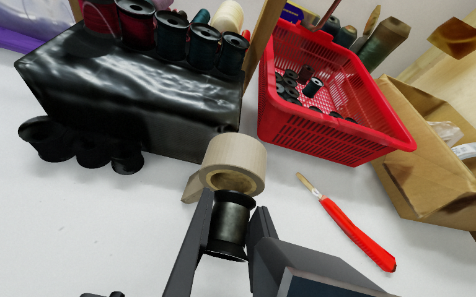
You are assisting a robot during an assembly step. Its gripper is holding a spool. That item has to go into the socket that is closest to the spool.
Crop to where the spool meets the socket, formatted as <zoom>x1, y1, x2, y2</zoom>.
<zoom>140, 110, 300, 270</zoom>
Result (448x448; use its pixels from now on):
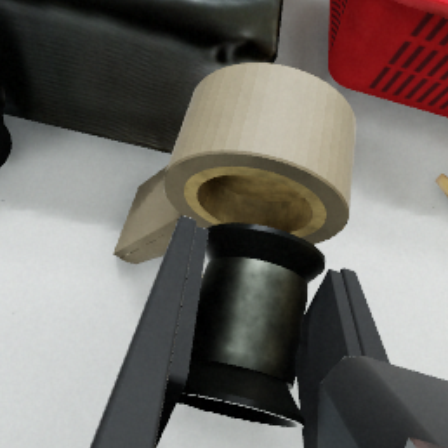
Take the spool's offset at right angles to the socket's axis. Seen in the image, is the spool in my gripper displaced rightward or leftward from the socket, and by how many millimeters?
Rightward, 4.3 mm
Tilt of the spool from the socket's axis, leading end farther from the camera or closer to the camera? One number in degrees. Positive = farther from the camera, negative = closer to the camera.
-3
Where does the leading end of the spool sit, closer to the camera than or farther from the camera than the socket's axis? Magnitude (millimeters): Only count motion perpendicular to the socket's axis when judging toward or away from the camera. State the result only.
Closer, 5.4 mm
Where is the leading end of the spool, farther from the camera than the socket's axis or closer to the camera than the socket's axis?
Closer
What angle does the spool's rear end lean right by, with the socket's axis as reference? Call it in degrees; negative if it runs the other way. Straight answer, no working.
-1
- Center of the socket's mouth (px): (254, 206)
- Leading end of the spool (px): (262, 251)
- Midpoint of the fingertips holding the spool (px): (252, 285)
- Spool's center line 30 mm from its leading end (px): (233, 388)
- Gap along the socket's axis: 14.1 mm
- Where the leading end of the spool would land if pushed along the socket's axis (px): (272, 200)
